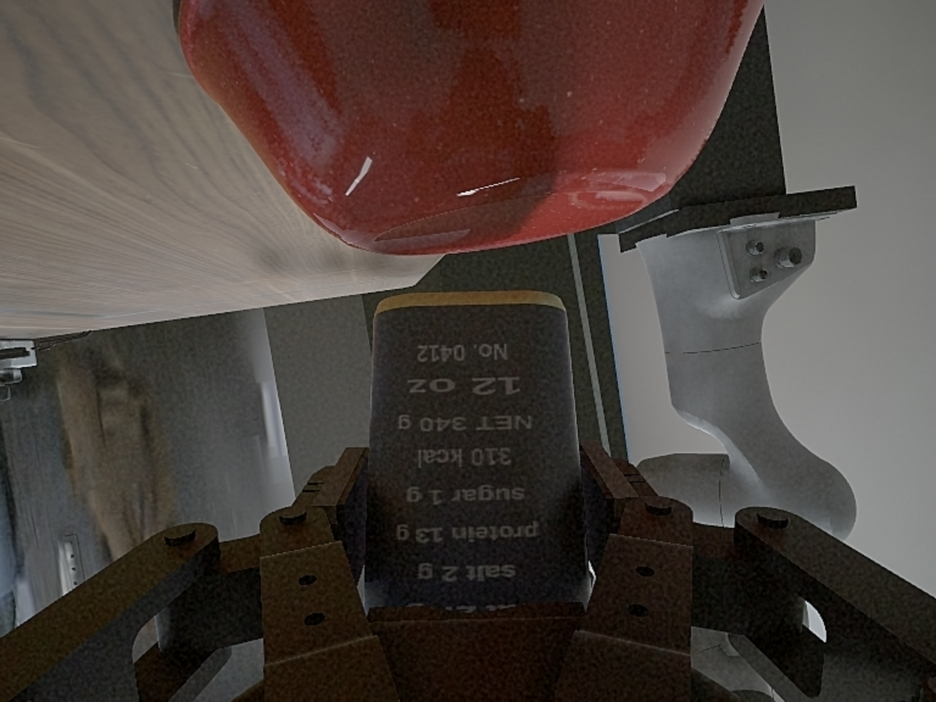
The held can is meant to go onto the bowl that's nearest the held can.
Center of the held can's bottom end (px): [468, 335]
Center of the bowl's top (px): [504, 228]
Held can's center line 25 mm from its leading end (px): [470, 417]
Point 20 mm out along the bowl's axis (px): [514, 294]
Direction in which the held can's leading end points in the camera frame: [-0.02, -0.98, 0.20]
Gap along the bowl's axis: 30.3 mm
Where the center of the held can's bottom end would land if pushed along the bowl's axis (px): [453, 236]
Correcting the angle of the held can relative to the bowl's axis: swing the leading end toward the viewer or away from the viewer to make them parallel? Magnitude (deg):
14.9° toward
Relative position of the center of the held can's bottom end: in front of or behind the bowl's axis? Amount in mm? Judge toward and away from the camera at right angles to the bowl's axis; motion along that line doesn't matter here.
Unclear from this view: probably between 8.0 mm in front and 3.0 mm behind. A closer look or another angle would help.
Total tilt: 16.1°
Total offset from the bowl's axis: 15.6 mm
